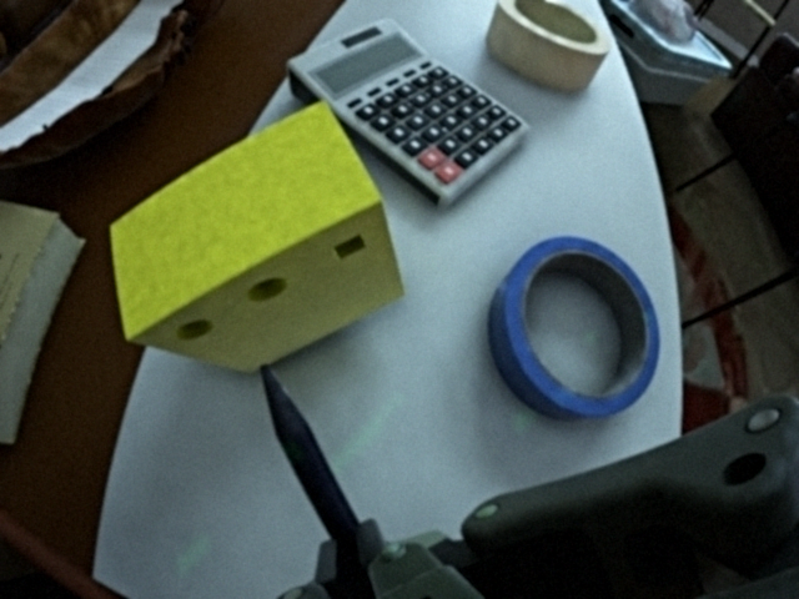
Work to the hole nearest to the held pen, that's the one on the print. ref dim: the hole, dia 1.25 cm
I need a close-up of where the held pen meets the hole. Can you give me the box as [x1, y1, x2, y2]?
[80, 190, 370, 480]
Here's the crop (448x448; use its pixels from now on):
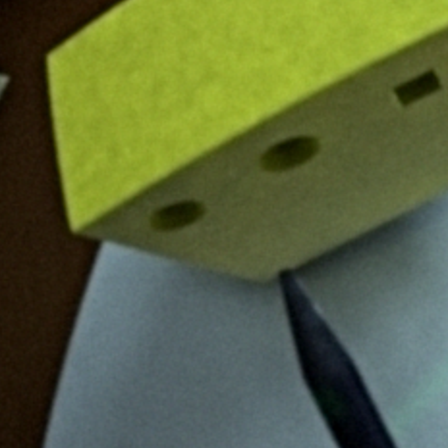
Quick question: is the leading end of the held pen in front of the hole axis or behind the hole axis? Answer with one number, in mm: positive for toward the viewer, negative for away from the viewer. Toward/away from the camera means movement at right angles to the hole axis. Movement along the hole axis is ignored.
-2.6
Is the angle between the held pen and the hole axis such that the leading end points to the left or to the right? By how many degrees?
1° left
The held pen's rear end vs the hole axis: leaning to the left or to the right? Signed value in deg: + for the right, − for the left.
1
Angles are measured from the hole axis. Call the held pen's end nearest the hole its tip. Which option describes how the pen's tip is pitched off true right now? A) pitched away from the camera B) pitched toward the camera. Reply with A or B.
B
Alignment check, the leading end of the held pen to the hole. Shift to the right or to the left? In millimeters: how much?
8.6 mm right
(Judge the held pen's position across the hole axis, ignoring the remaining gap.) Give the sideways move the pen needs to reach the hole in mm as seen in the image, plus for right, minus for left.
+8.6 mm
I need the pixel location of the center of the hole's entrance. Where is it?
(289, 154)
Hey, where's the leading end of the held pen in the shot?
(283, 269)
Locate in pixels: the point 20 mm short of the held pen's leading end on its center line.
(329, 373)
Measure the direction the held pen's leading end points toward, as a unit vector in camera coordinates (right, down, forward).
[-0.40, -0.91, 0.05]
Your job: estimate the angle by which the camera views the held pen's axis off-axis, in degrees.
88
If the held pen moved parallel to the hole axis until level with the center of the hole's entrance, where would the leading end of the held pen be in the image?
(249, 176)
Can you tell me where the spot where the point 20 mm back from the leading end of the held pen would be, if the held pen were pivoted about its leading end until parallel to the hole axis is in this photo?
(326, 375)
